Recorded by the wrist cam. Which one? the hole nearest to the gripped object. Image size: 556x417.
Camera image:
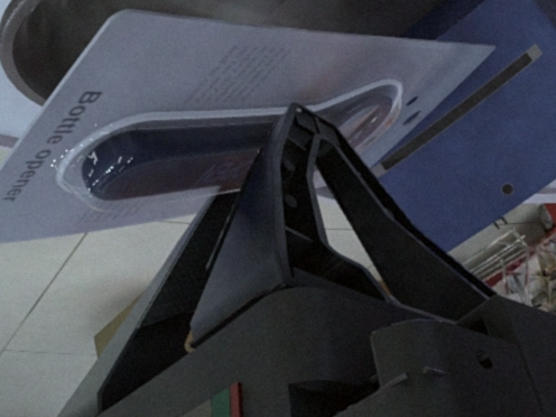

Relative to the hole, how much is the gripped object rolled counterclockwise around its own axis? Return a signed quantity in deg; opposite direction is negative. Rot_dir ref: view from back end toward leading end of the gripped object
5

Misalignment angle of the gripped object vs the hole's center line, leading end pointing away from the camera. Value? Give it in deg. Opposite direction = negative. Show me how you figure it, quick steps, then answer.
Leading end at (425, 115)
50 mm back along its center line: (353, 126)
If it were straight, that would be at (365, 125)
The difference has a component of 11.6 px away from the camera
At about 3.14 px/mm, that's 11.6 / 3.14 = 3.7 mm
Its back end leans asin(3.7 / 50) = 4° that way, so its leading end points toward the camera
=> -4
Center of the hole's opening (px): (454, 115)
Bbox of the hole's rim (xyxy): [380, 52, 533, 171]
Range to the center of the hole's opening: 28.1 cm
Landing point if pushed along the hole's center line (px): (453, 110)
